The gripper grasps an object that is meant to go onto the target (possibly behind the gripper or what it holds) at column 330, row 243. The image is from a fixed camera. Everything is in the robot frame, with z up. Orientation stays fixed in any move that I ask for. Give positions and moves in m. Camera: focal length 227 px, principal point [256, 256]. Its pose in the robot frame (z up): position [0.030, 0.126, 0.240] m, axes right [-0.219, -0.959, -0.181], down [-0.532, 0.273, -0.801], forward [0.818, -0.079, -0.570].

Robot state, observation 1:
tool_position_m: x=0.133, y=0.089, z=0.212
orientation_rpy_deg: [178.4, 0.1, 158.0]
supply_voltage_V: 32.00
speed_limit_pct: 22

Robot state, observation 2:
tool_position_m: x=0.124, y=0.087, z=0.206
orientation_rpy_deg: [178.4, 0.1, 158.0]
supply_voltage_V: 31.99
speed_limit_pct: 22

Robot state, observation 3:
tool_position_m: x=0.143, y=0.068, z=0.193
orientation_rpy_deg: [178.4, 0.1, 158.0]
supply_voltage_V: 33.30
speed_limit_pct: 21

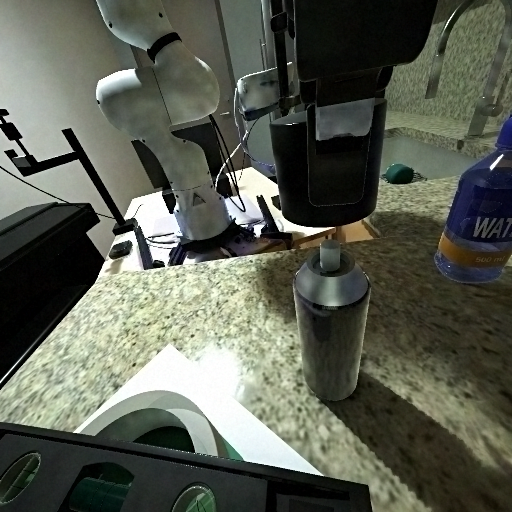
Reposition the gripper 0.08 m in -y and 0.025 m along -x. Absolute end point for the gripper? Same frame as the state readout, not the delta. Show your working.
Now at x=0.143, y=0.068, z=0.193
Move by x=-0.025, y=-0.080, z=0.000
x: 0.143 - 0.025 = 0.118
y: 0.068 - 0.080 = -0.012
z: 0.193 + 0.000 = 0.193
Answer: x=0.118, y=-0.012, z=0.193

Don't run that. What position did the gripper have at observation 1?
x=0.133, y=0.089, z=0.212

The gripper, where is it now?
x=0.143, y=0.068, z=0.193

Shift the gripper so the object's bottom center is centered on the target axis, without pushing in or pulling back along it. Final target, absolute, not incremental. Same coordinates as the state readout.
x=0.138, y=0.068, z=0.193
